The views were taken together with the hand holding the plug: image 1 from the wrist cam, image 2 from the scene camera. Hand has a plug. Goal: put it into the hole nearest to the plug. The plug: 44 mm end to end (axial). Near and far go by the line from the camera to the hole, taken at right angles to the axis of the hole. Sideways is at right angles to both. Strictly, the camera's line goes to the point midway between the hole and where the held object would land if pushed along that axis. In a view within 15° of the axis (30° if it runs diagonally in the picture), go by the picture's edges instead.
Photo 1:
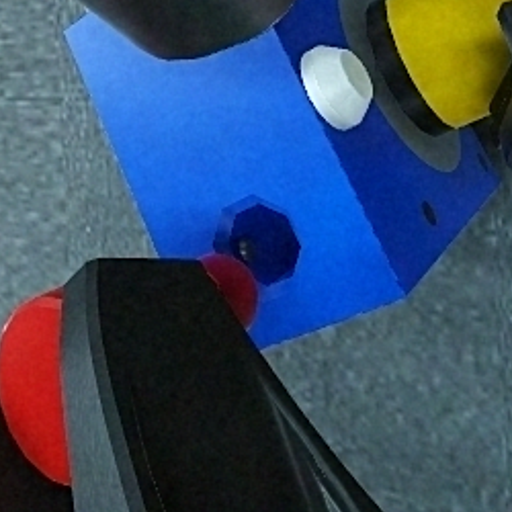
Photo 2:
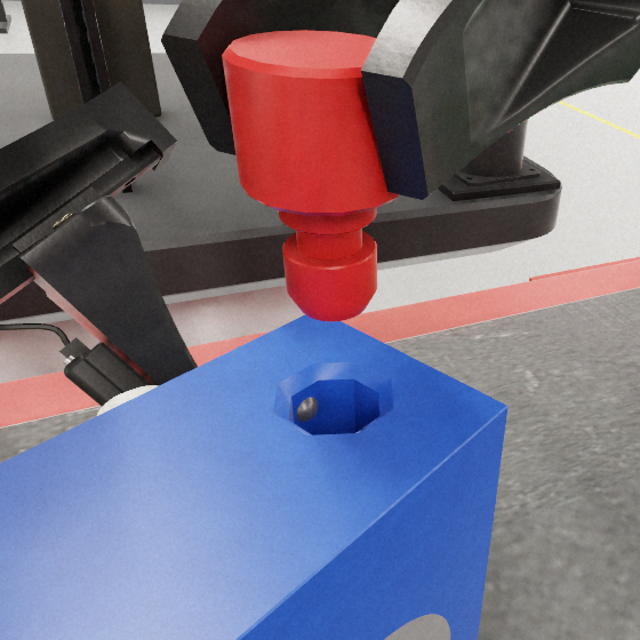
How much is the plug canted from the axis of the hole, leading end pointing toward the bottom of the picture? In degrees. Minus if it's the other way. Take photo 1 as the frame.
2
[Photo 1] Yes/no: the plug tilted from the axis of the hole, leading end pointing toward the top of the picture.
no
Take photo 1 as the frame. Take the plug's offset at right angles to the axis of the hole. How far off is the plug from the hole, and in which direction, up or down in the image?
4.0 mm down
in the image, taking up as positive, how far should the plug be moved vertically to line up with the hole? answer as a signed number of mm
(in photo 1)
+4.0 mm
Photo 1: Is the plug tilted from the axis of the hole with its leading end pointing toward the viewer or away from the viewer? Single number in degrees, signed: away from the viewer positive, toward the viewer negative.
-1
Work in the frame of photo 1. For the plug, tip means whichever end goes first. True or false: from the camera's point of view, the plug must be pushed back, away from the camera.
True
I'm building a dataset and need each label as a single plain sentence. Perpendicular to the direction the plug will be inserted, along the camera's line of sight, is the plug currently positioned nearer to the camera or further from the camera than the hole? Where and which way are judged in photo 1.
It is positioned nearer to the camera.
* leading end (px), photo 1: (232, 288)
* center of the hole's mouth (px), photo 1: (258, 247)
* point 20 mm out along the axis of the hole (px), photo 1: (206, 280)
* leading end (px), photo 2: (333, 303)
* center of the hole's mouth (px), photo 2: (334, 396)
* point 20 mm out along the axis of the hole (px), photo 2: (330, 306)
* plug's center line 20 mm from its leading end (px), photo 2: (327, 202)
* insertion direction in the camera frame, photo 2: [-0.08, 0.84, 0.54]
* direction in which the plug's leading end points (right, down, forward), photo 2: [-0.07, 0.82, 0.57]
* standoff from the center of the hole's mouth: 17.7 mm
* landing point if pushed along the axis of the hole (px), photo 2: (336, 381)
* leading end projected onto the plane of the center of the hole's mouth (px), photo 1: (276, 258)
